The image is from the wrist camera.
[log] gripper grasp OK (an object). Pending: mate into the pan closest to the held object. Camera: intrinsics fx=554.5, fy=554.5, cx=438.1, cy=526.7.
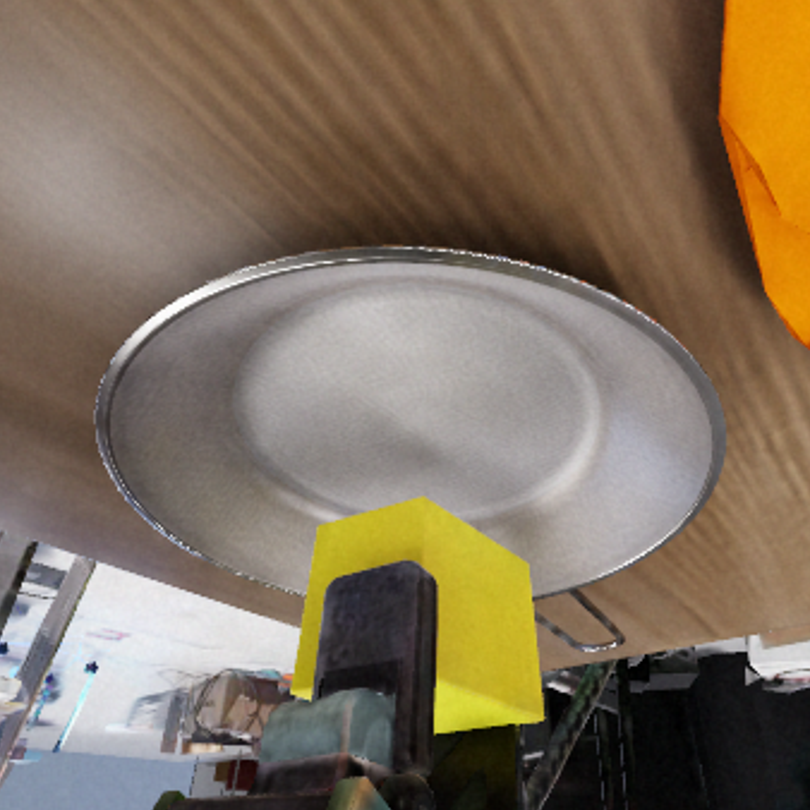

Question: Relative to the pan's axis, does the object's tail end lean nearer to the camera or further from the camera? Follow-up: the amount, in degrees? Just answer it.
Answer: Nearer, 6°
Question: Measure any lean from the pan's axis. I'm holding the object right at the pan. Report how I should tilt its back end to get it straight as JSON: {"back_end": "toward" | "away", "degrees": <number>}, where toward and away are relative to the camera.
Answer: {"back_end": "away", "degrees": 6}
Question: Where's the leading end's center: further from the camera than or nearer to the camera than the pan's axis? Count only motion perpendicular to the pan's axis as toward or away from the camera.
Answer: Further
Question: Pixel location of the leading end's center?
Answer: (428, 544)
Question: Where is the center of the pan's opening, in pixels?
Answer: (414, 508)
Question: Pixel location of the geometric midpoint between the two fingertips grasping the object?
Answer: (434, 618)
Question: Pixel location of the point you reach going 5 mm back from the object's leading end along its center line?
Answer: (427, 562)
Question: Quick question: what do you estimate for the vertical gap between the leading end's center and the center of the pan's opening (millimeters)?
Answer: 6 mm
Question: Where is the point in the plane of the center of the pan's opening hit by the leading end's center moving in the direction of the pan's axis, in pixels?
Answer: (428, 523)
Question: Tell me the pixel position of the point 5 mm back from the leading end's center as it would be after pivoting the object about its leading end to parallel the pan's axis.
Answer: (427, 563)
